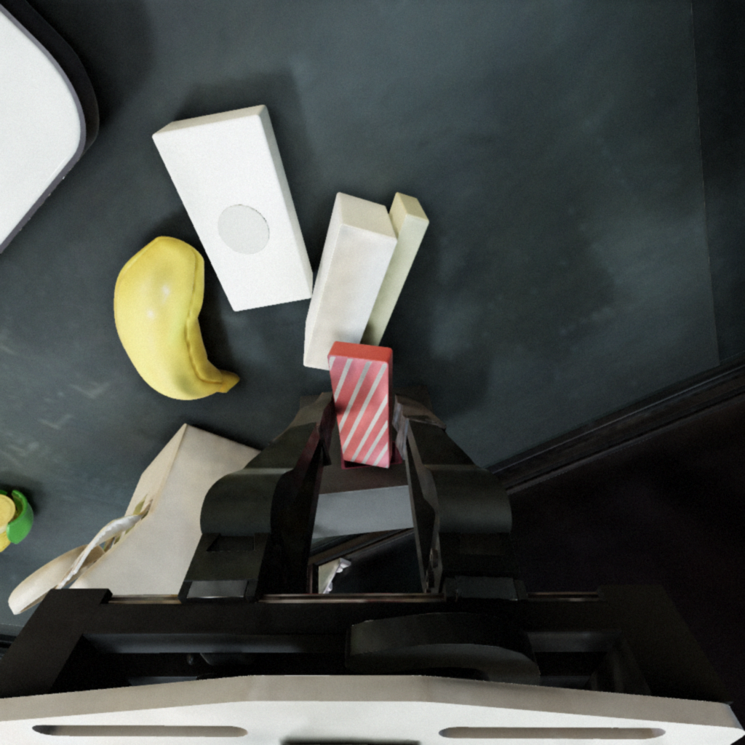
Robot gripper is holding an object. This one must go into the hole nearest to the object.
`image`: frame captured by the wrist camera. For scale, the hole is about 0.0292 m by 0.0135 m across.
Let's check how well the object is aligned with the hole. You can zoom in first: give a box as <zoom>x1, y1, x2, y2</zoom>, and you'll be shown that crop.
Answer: <zoom>270, 310, 480, 520</zoom>
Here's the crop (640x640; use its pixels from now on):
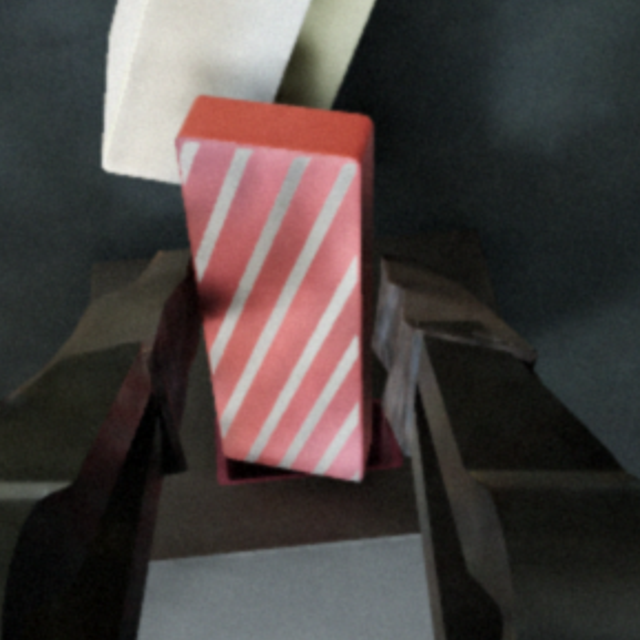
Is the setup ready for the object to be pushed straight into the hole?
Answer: No. Turn the object 19° counterclockwise, as seen from its tail end. Move the object 1.7 mm right and 3.1 mm away from the camera. Then slide it straight in.
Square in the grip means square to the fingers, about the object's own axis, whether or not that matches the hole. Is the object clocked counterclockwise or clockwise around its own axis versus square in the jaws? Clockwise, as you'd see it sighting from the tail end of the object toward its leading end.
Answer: Clockwise
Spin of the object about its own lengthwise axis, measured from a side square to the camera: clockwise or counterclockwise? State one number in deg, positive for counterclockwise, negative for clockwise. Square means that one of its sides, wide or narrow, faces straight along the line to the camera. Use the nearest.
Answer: -17
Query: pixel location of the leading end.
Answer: (298, 448)
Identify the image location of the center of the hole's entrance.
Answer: (307, 440)
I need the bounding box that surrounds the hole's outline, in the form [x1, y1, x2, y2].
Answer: [224, 401, 393, 481]
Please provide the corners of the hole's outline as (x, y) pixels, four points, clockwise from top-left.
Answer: (224, 417), (382, 401), (393, 464), (227, 481)
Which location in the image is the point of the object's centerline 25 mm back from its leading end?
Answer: (291, 361)
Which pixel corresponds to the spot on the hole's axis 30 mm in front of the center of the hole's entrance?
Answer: (301, 331)
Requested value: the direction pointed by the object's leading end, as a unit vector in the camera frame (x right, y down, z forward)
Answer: [0.03, 0.72, 0.70]
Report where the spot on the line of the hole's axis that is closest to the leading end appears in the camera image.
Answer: (306, 433)
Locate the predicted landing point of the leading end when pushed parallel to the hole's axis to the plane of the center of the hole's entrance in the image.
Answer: (298, 455)
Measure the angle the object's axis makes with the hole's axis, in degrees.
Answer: 1
